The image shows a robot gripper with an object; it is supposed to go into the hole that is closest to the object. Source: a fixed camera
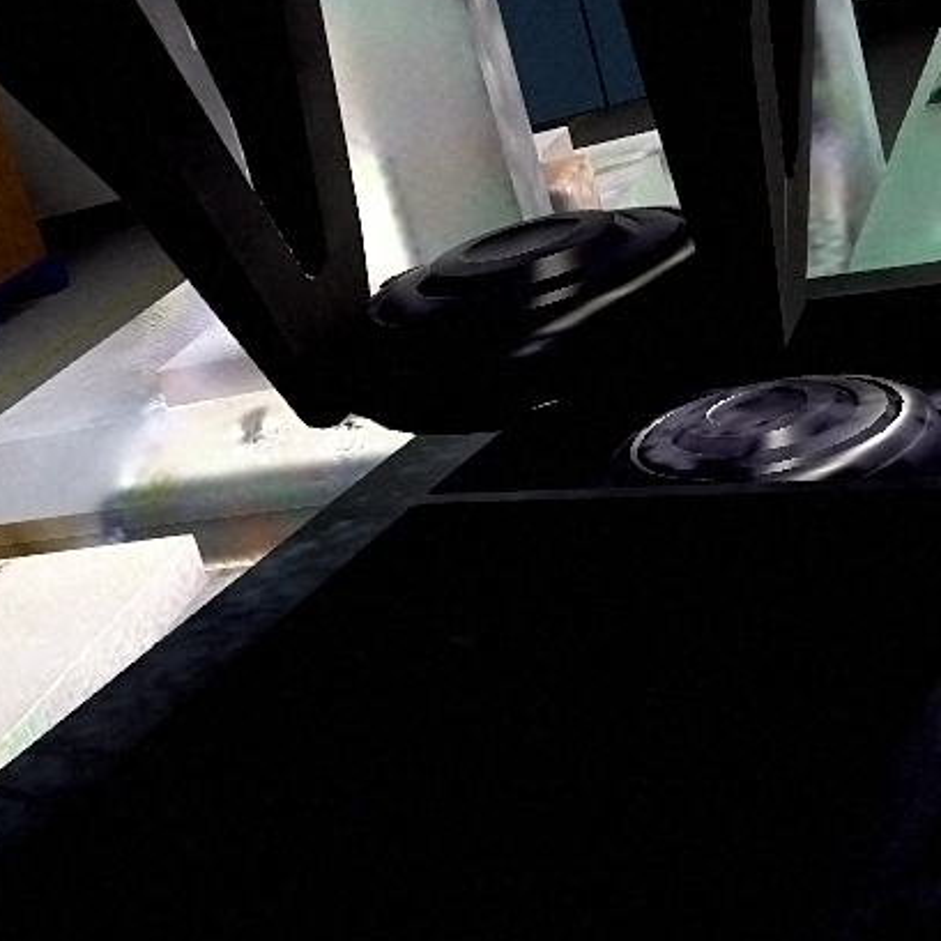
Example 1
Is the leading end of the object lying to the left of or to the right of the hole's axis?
right
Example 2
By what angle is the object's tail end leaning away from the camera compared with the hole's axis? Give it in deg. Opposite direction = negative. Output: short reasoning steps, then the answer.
Bottom at [552, 359]
10 mm back along its center line: [526, 265]
If it were straight, that would be at [526, 265]
The difference has a component of 0.2 px nearer to the camera
At about 2.36 px/mm, that's 0.2 / 2.36 = 0.1 mm
Its tail end leans asin(0.1 / 10) = 1° that way, so its bottom points further from the camera
So: -1
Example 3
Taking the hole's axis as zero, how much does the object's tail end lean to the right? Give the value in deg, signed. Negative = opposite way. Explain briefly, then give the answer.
Bottom at [552, 359]
10 mm back along its center line: [526, 265]
If it were straight, that would be at [526, 265]
The difference has a component of 0.3 px to the left
At about 10.63 px/mm, that's 0.3 / 10.63 = 0.0 mm
Its tail end leans asin(0.0 / 10) = 0° that way
So: 0
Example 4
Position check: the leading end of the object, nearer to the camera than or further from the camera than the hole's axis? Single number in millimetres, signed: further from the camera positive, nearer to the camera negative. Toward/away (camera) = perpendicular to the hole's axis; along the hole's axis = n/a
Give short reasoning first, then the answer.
Bottom at [552, 359], hole at [561, 633]
Gap along the axis ≈ 21.5 mm
Pushed straight in, it lands at [605, 551]
Its miss has a component of 70.2 px further from the camera
Scale that way ≈ 4.25 px/mm
Offset = 70.2 / 4.25 = 16.5 mm
So: 16.5
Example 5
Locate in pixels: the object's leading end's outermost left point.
[358, 412]
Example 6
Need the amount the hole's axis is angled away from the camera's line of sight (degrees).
64
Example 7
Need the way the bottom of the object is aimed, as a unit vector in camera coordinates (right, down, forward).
[0.33, 0.91, 0.26]
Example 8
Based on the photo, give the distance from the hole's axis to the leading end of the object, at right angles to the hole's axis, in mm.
17.6
